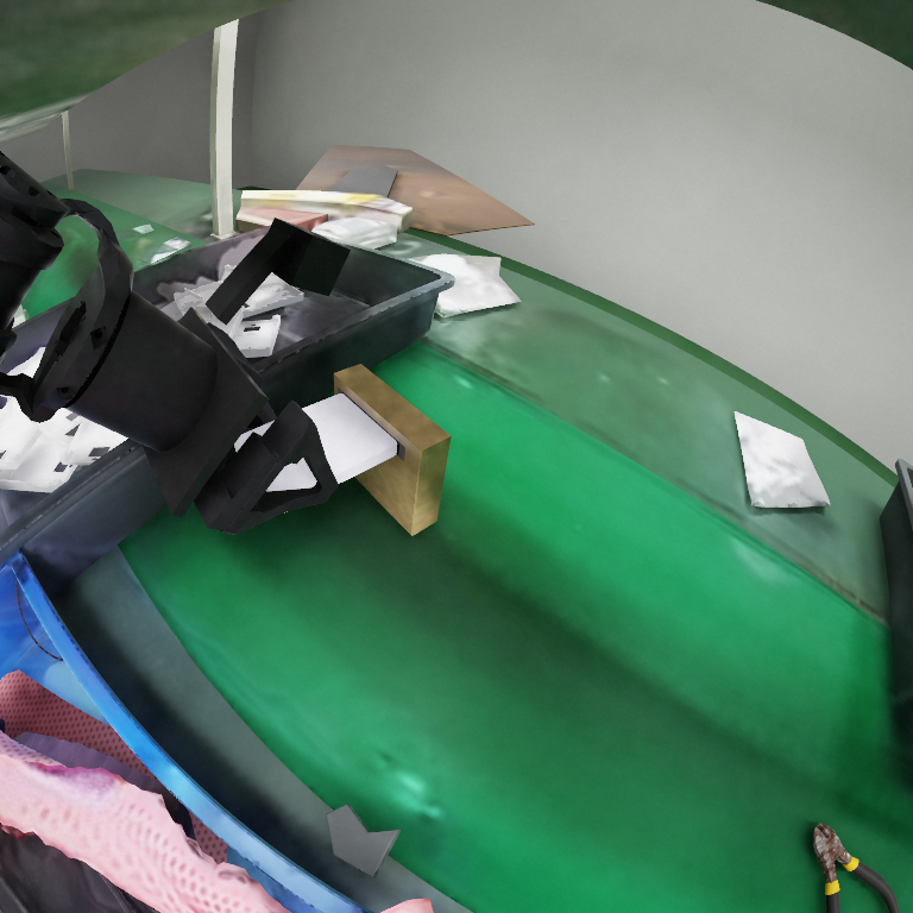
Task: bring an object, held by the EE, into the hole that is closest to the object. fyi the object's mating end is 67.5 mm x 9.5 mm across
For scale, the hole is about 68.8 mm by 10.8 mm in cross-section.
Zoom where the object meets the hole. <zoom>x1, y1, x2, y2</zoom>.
<zoom>300, 380, 440, 520</zoom>
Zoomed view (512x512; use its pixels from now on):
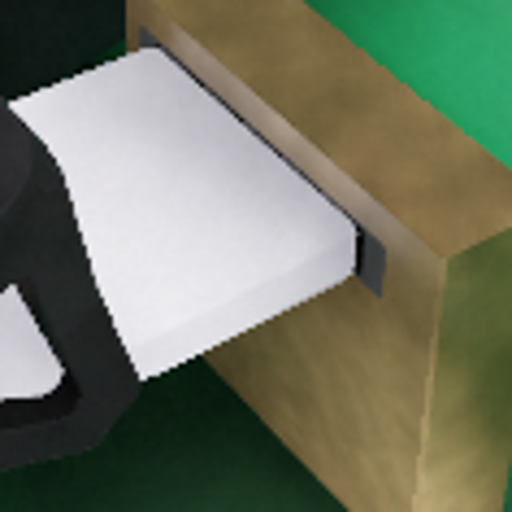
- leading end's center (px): (252, 150)
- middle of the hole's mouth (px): (251, 152)
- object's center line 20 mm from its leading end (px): (163, 191)
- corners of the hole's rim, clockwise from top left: (155, 40), (364, 232), (361, 277), (155, 84)
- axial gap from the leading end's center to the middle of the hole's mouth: 0.7 mm
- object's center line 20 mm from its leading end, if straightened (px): (162, 189)
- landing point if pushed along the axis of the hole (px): (255, 149)
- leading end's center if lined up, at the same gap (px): (248, 153)
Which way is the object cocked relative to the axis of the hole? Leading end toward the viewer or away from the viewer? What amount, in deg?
0°
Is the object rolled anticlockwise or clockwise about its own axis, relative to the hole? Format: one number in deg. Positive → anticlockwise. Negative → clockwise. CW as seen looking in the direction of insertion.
0
